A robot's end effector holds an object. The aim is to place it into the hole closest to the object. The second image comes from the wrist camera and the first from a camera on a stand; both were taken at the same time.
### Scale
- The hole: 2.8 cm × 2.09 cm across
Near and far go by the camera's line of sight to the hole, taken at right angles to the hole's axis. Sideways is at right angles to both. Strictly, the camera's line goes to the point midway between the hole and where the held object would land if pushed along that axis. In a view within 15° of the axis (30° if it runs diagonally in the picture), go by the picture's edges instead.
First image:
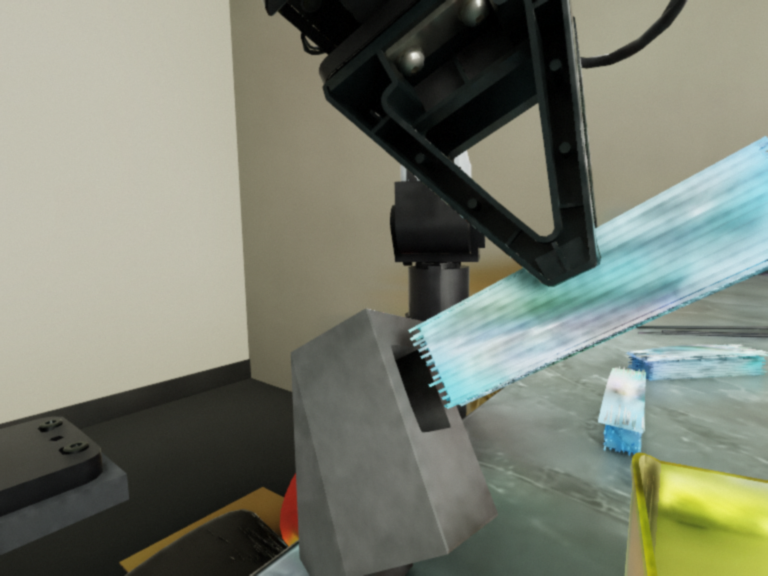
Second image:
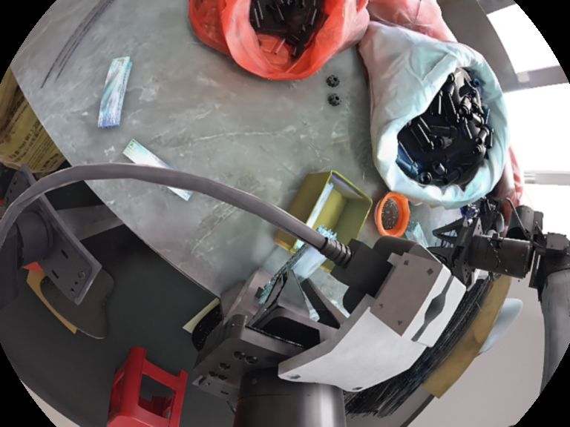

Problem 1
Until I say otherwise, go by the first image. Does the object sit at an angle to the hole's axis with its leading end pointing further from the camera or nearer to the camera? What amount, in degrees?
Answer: 1° nearer
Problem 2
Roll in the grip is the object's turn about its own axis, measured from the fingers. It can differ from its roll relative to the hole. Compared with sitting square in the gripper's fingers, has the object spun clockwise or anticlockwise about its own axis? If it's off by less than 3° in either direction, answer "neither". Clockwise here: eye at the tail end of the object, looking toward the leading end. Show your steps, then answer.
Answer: Across its leading end, its midline runs from (418, 333) to (450, 408)
Square in the fingers, that would run from (416, 333) to (452, 407)
So it's rolled about 8° clockwise
So: clockwise
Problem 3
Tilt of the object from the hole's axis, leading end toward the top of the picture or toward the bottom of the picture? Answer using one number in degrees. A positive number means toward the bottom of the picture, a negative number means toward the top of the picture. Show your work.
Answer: Leading end at (434, 369)
50 mm back along its center line: (590, 293)
If it were straight, that would be at (591, 295)
The difference has a component of 2.8 px toward the top of the picture
At about 3.89 px/mm, that's 2.8 / 3.89 = 0.7 mm
Its tail end leans asin(0.7 / 50) = 1° that way, so its leading end points toward the bottom of the picture
So: 1
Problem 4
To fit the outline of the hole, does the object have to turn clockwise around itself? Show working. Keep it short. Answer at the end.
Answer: Across its leading end, its midline runs from (418, 333) to (450, 408)
Matched to the hole, that would run from (419, 333) to (449, 408)
So it's rolled about 2° anticlockwise
So: yes
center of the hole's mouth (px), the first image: (421, 386)
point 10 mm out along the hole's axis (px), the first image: (447, 374)
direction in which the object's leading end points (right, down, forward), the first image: [-0.78, 0.48, 0.40]
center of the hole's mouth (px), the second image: (263, 299)
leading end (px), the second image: (267, 298)
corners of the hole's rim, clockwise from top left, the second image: (259, 286), (274, 296), (267, 313), (250, 302)
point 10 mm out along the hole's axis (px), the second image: (268, 294)
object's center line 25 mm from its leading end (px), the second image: (280, 285)
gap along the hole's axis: 7.2 mm
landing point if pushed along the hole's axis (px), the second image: (263, 302)
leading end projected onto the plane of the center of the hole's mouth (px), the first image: (415, 378)
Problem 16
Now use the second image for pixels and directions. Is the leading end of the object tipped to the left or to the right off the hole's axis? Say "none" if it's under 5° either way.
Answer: none
